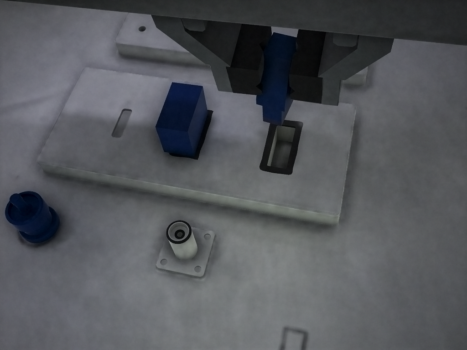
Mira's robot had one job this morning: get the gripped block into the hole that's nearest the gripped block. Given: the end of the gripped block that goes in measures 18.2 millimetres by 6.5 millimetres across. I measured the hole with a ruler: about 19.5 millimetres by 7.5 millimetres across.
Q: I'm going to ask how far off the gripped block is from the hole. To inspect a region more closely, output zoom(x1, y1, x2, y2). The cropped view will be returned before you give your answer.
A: zoom(190, 30, 370, 210)
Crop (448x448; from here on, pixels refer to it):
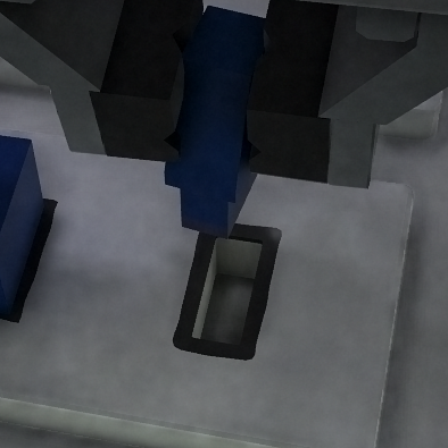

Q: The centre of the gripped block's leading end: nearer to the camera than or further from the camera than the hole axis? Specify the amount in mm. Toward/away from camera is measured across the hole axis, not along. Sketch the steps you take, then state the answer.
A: Bottom at [227, 182], hole at [227, 287]
Gap along the axis ≈ 22.6 mm
Pushed straight in, it lands at [226, 277]
Its miss has a component of 10.4 px further from the camera
Scale that way ≈ 5.48 px/mm
Offset = 10.4 / 5.48 = 1.9 mm
Answer: further, 1.9 mm

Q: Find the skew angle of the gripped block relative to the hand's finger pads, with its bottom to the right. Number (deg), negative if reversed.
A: -1

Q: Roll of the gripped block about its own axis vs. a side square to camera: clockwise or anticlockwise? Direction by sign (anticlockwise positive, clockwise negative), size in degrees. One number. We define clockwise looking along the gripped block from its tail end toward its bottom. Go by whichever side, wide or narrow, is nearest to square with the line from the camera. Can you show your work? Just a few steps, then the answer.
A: Across its bottom, its midline runs from [205, 176] to [250, 188]
Square to the camera, that would run from [203, 183] to [252, 182]
So it's rolled about 20° clockwise
Answer: -20

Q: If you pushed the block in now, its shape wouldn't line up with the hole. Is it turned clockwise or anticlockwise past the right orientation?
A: It's turned clockwise past it.

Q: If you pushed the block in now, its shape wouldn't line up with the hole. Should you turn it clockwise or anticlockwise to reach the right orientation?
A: Turn it anticlockwise.

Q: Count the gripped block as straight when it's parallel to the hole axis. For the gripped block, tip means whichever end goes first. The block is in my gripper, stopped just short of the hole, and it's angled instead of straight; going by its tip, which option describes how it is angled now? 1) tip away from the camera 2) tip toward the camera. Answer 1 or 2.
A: 2

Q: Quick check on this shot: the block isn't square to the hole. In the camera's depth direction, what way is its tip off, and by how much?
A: Toward the camera, 2°

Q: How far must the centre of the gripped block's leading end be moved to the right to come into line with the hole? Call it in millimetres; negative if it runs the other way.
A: 0.1

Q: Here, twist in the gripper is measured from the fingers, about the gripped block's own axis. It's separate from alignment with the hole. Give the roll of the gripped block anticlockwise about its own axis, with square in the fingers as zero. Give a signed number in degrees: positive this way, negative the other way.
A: -9
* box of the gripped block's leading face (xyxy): [181, 129, 272, 239]
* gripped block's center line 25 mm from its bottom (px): [229, 45]
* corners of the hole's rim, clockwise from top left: [215, 232], [263, 240], [240, 346], [190, 337]
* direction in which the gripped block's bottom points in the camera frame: [0.08, 0.54, 0.84]
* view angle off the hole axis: 34°
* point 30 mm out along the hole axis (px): [229, 158]
